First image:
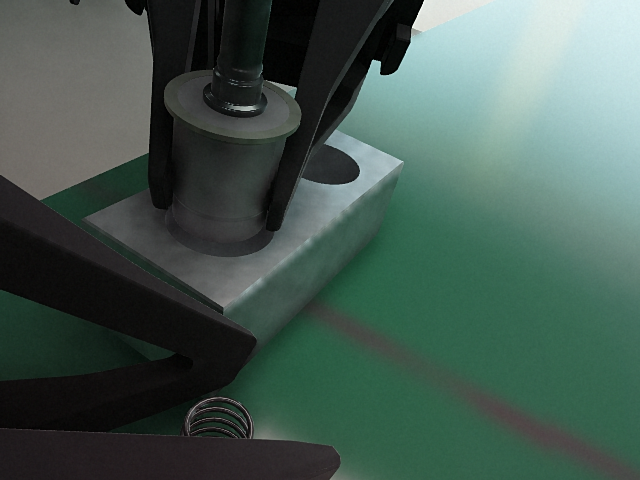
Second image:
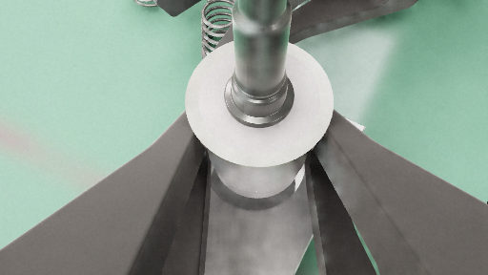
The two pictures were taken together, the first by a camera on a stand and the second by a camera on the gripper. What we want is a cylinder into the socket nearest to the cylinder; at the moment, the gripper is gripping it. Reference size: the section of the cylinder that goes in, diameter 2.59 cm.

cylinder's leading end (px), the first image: [219, 212]
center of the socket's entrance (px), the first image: [221, 221]
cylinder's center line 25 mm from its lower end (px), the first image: [231, 130]
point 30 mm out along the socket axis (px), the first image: [235, 120]
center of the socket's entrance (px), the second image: [254, 159]
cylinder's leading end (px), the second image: [257, 155]
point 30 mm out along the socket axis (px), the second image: [256, 119]
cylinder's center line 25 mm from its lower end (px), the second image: [258, 114]
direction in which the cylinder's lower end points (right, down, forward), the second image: [0.02, 0.41, 0.91]
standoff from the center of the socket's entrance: 3 mm
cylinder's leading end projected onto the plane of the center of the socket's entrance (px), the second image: [256, 159]
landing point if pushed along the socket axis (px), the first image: [218, 221]
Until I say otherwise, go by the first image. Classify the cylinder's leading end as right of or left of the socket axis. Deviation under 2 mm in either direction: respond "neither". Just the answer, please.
neither
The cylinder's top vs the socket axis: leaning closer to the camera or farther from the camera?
closer
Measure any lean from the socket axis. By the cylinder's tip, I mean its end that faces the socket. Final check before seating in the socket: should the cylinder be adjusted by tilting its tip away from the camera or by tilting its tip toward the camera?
It should be adjusted by tilting its tip 4° toward the camera.
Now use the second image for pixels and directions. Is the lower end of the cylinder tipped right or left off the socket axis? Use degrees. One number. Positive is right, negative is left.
1
